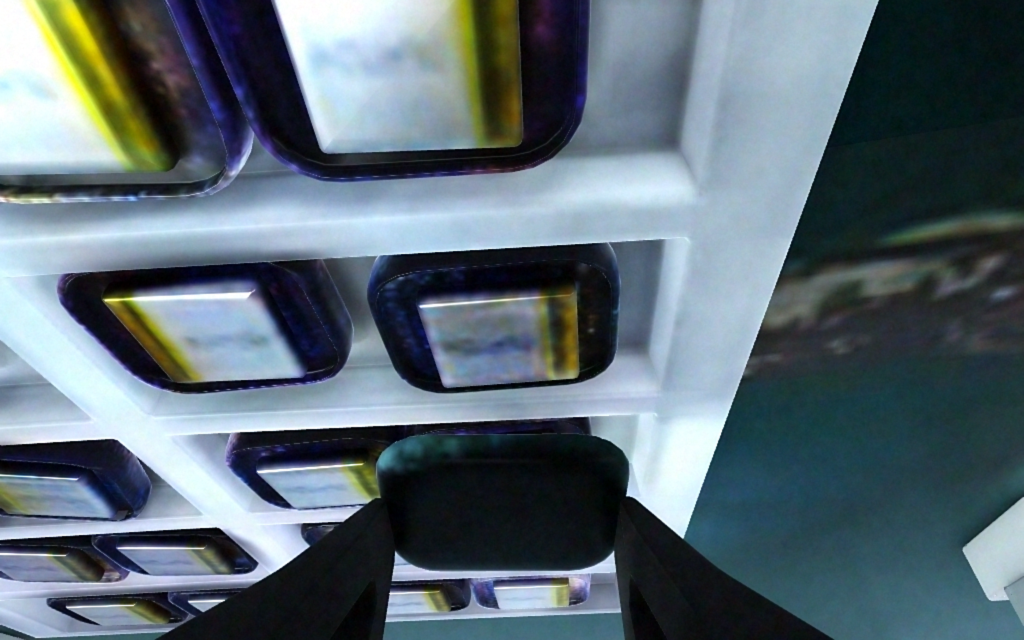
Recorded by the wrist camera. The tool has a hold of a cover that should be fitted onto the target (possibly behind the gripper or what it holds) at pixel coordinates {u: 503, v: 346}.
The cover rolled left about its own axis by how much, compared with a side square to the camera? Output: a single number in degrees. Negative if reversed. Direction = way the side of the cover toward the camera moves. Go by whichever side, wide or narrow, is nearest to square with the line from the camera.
1.6
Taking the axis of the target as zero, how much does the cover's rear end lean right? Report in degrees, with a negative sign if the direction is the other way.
-1.2
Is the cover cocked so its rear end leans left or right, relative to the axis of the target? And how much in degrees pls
left, 1.2°
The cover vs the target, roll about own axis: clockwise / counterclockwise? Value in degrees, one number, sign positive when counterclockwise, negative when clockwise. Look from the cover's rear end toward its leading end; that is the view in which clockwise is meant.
-5.5
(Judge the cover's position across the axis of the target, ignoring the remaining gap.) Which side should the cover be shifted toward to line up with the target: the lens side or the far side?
the lens side
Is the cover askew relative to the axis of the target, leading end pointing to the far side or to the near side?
far side
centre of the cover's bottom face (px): (503, 504)
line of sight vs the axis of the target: 50.8°
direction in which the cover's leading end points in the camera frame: [0.00, -0.58, 0.82]
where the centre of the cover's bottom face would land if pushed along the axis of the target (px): (502, 402)
